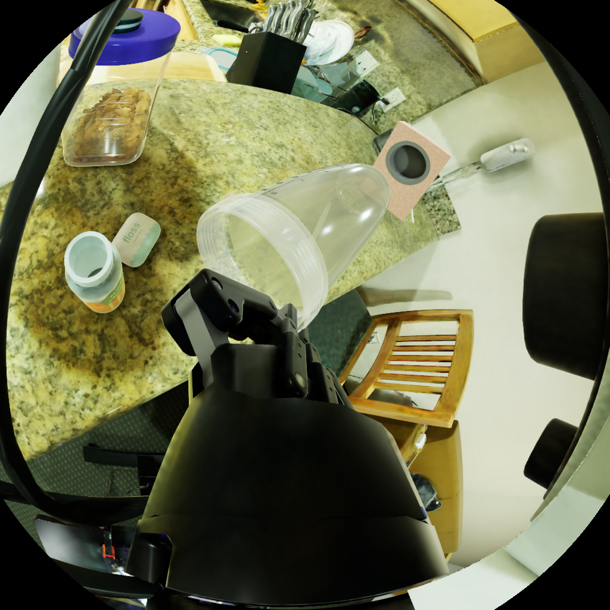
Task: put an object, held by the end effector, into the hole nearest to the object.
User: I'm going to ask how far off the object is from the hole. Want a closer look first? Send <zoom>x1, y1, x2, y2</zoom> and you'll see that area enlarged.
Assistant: <zoom>200, 50, 530, 380</zoom>
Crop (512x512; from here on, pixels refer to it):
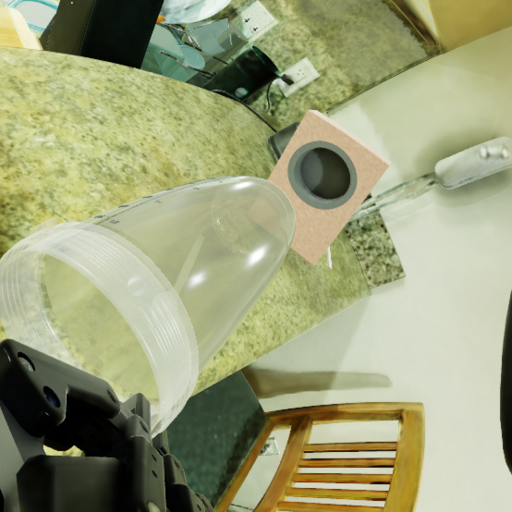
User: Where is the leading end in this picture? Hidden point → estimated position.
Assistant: [255, 217]
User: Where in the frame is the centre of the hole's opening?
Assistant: [321, 175]
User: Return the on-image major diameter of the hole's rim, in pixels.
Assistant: 59
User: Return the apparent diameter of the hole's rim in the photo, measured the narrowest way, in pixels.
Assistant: 52
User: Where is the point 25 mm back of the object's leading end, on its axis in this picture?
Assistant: [241, 226]
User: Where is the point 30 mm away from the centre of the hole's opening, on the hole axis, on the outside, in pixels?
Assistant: [316, 178]
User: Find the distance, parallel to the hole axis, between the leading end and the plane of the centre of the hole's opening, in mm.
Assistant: Can't tell exactly at this size: probably 219 to 275 mm. A closer look would help.
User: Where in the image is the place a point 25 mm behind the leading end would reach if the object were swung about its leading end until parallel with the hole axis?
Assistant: [242, 225]
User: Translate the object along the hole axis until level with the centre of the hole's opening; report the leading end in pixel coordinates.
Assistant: [328, 173]
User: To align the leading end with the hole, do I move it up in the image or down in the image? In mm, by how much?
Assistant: 5.7 mm down
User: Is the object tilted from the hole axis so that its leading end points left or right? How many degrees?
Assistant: 1° right
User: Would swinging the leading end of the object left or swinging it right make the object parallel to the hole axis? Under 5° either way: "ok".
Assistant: ok
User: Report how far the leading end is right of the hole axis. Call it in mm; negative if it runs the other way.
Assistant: 8.5
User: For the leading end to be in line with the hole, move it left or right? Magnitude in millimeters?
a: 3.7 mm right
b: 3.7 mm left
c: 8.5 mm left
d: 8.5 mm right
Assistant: c
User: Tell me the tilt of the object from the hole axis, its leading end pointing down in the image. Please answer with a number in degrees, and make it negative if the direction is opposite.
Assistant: -2
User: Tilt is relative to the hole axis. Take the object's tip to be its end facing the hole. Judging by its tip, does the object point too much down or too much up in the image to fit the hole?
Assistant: up
